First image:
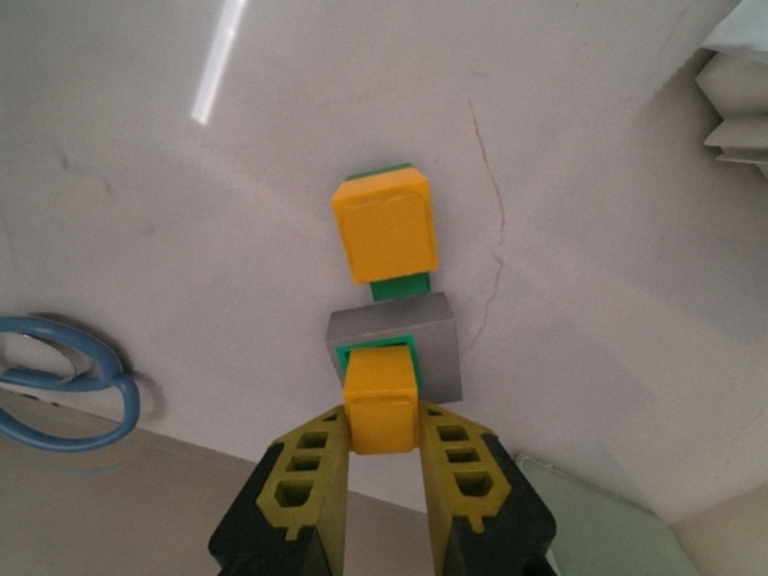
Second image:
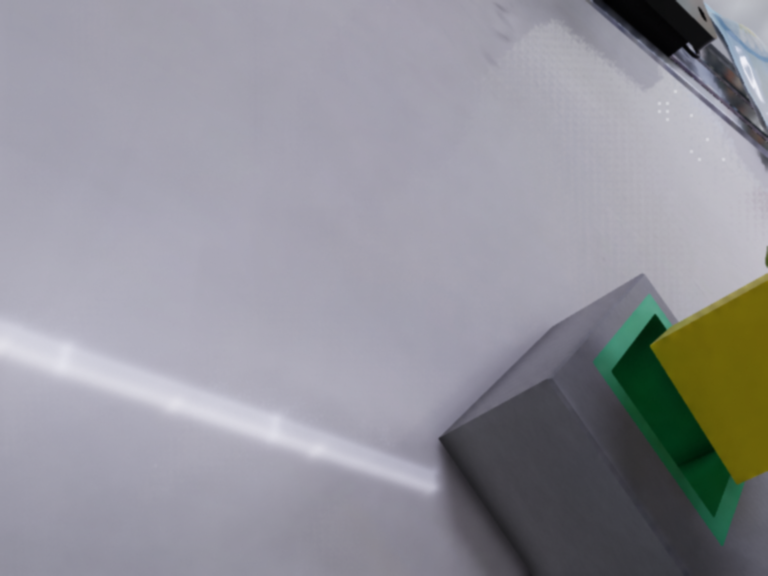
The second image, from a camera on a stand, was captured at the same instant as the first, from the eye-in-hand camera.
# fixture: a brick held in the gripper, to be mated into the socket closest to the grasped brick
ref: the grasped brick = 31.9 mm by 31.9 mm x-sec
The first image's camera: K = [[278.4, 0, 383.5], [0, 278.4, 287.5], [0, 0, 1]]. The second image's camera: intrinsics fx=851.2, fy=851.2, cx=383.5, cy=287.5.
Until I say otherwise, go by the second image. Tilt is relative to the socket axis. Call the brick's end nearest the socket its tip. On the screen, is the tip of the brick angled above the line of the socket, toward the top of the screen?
No

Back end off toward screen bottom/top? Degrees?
Toward screen top, 2°

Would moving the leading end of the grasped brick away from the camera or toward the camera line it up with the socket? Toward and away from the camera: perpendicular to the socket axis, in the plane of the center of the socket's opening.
toward

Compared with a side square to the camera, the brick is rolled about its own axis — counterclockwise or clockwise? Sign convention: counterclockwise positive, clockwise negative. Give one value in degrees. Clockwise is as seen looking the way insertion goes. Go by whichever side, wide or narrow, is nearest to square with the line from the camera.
7

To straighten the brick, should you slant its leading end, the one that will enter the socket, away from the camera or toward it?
away

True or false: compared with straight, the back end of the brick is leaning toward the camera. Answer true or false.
false

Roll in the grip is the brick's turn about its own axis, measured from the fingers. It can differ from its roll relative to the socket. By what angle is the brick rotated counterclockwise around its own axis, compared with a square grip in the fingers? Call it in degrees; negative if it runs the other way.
1

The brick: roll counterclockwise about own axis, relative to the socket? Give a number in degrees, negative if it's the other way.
-8

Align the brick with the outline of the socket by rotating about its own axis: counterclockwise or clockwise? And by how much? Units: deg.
counterclockwise, 8 degrees

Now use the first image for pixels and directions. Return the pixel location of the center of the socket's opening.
(381, 369)

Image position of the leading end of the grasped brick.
(381, 371)

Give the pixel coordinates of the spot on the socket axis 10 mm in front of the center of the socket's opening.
(381, 382)

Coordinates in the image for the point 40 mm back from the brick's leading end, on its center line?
(382, 424)

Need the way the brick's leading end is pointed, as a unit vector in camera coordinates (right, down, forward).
[-0.01, -0.28, 0.96]

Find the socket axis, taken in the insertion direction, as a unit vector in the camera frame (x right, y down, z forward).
[-0.03, -0.48, 0.88]

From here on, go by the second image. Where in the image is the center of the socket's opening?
(682, 407)

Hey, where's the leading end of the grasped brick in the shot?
(700, 399)

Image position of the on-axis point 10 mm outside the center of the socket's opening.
(722, 388)

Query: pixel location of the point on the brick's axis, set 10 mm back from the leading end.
(742, 377)

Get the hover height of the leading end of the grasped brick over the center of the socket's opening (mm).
4 mm

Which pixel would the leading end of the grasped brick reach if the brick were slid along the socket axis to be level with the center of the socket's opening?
(685, 405)

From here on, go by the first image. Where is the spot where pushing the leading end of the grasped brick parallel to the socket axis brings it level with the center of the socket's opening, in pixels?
(381, 367)
